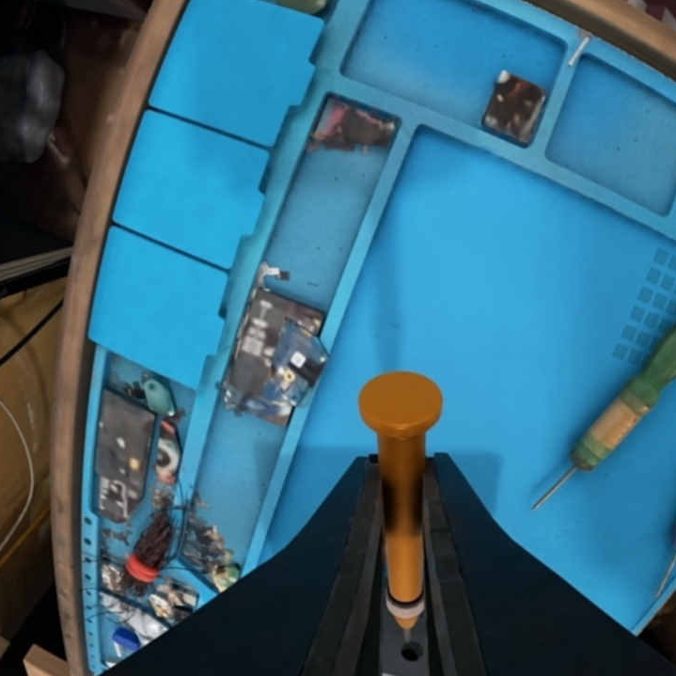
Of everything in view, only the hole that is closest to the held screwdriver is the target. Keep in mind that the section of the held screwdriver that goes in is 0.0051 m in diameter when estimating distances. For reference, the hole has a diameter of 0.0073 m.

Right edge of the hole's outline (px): (423, 651)
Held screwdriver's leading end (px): (407, 641)
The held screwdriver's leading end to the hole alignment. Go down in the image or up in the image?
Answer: Down
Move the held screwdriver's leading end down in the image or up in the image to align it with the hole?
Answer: Down
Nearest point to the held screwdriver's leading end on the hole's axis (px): (413, 649)
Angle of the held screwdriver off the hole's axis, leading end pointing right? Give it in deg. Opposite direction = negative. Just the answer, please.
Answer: 5
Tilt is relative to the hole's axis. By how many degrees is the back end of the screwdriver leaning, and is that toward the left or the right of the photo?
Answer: 5°, toward the left.
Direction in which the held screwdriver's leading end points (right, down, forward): [0.00, 0.89, 0.46]
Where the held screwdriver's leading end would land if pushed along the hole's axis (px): (406, 643)
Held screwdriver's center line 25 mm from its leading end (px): (406, 614)
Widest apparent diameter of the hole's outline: 22 px
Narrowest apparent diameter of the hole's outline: 20 px
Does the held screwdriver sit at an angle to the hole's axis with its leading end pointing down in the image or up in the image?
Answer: Down
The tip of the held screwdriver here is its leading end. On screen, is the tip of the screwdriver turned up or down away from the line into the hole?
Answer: down
